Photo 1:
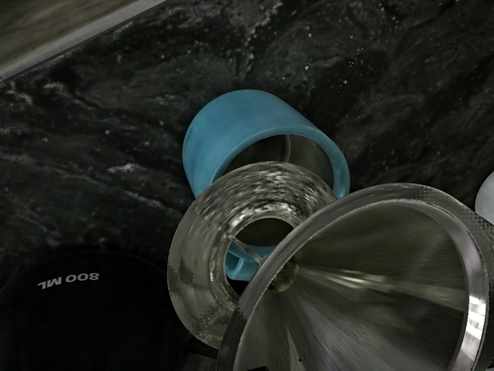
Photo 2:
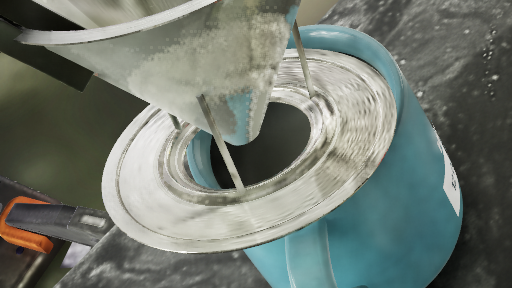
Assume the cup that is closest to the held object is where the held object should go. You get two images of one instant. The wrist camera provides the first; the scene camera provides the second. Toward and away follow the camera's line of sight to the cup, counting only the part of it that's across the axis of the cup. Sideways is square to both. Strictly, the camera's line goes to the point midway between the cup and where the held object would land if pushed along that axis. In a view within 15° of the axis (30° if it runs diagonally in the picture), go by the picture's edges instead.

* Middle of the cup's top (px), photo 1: (281, 200)
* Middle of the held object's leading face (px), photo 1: (264, 259)
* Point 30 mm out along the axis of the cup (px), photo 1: (303, 228)
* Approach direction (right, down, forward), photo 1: [-0.27, -0.42, 0.87]
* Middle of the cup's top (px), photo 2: (290, 114)
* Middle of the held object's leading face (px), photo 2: (247, 145)
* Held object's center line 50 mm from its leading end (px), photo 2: (196, 18)
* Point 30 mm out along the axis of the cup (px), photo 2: (257, 62)
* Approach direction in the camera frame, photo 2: [0.38, 0.55, 0.75]
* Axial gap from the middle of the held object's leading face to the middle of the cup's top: 20.0 mm
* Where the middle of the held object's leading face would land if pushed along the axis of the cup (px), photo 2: (270, 177)
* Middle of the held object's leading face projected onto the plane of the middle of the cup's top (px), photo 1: (253, 237)

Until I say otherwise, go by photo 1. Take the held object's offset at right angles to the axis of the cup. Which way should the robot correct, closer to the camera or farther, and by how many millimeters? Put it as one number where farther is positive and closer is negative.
-11.2 mm

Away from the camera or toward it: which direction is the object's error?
Away from the camera.

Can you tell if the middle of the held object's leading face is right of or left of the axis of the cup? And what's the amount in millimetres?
Left, 23.6 mm

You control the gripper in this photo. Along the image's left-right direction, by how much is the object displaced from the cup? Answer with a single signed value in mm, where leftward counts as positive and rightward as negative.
+23.6 mm

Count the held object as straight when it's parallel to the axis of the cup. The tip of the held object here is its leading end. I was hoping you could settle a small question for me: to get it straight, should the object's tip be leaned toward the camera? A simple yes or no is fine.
Yes

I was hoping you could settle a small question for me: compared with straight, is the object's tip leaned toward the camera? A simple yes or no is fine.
No

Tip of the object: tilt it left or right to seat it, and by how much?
Right by 14.0°

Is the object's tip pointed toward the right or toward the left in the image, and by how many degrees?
Toward the left, 14.0°

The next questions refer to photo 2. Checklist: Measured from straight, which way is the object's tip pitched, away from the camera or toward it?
The tip is pitched 11.7° toward the camera.

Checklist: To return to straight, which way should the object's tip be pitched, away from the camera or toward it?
The tip should be pitched 11.7° away from the camera.
